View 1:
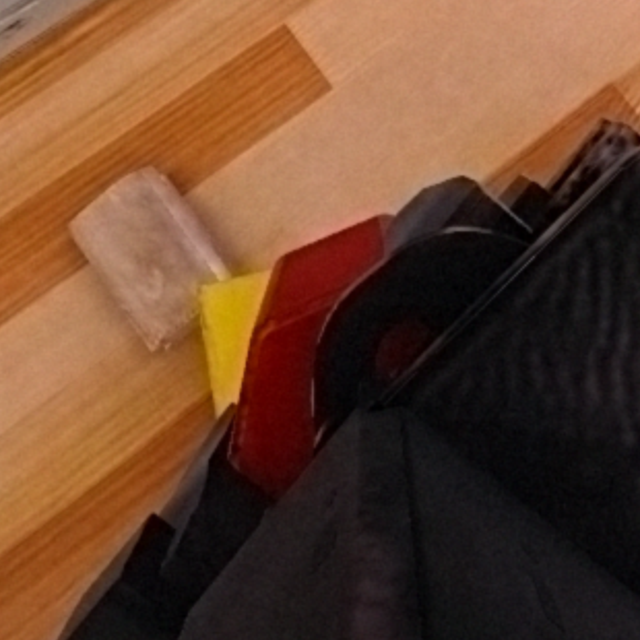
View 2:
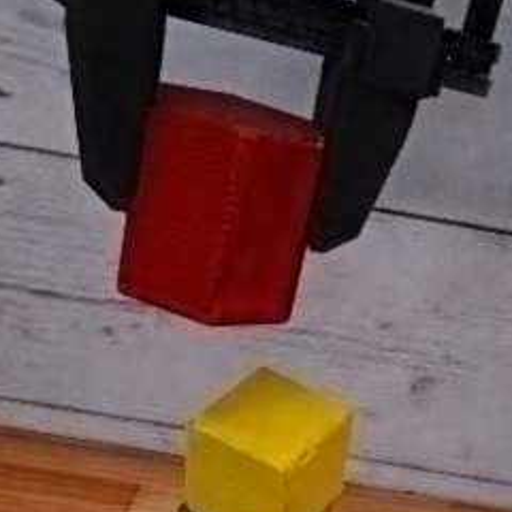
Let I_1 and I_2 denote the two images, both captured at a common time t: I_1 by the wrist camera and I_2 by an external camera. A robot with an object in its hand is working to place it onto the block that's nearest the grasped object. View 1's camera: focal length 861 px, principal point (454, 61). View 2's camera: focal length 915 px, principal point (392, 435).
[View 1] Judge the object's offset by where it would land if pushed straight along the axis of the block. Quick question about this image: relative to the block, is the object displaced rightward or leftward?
It's displaced rightward.
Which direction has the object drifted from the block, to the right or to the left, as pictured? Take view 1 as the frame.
It has drifted to the right.
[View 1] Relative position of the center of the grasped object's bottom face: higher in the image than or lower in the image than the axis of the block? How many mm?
Higher, 4.3 mm
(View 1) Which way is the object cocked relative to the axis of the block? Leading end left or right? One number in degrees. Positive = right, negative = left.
-4
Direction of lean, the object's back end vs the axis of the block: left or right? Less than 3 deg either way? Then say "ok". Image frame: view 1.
Right
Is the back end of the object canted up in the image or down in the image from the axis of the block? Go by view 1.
Down
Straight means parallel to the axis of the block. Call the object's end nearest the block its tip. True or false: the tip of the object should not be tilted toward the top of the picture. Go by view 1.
True
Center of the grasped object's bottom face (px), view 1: (369, 325)
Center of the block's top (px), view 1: (272, 341)
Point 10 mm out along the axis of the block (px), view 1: (265, 344)
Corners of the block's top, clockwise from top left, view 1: (194, 287), (324, 256), (352, 397), (217, 431)
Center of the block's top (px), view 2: (273, 413)
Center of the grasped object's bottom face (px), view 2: (203, 292)
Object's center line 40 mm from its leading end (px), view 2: (236, 113)
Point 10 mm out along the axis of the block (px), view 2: (276, 379)
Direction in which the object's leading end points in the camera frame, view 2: [-0.26, 0.87, 0.42]
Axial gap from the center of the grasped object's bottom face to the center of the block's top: 23.8 mm
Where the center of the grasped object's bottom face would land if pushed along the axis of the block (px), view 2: (202, 376)
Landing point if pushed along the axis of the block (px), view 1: (373, 319)
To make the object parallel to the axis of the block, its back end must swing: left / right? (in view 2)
Left
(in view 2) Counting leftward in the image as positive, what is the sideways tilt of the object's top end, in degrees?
-8°
